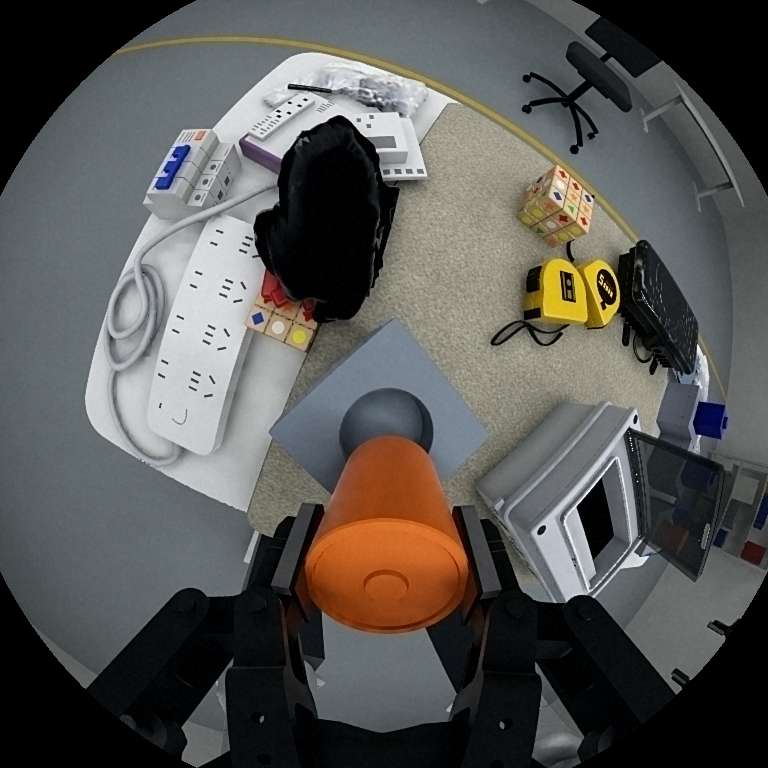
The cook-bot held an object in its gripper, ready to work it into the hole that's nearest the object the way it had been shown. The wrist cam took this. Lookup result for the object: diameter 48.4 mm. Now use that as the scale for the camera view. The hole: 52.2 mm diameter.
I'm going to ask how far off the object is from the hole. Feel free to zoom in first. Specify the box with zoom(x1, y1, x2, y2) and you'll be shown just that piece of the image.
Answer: zoom(240, 340, 600, 700)
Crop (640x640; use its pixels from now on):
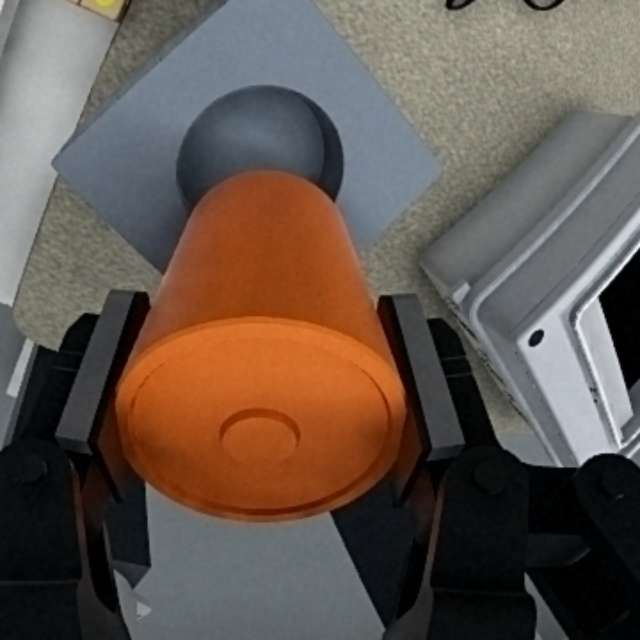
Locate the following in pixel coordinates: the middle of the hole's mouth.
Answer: x=263, y=171
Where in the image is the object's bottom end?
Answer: x=265, y=247
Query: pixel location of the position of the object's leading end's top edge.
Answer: x=266, y=169
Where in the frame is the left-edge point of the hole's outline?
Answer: x=176, y=175
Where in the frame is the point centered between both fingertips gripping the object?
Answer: x=262, y=343
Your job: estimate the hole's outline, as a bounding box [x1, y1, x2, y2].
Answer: [177, 85, 342, 250]
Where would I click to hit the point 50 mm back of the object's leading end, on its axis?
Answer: x=263, y=340
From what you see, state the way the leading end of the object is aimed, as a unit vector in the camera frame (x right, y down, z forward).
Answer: [0.03, -0.09, 1.00]
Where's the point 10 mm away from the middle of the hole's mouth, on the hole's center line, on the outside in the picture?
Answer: x=270, y=179
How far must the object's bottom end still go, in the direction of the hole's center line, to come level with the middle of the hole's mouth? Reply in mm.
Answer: 10 mm
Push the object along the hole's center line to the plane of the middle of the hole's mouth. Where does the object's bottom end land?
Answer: x=258, y=235
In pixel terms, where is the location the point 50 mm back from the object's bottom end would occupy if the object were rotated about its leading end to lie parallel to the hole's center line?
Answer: x=317, y=334
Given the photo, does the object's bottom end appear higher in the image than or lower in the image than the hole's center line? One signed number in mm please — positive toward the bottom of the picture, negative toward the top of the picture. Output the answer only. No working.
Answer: 21
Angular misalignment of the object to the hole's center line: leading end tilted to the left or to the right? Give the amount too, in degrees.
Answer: Right, 13.3 deg
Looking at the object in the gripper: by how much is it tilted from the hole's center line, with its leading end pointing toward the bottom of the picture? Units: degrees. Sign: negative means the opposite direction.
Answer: -0.7
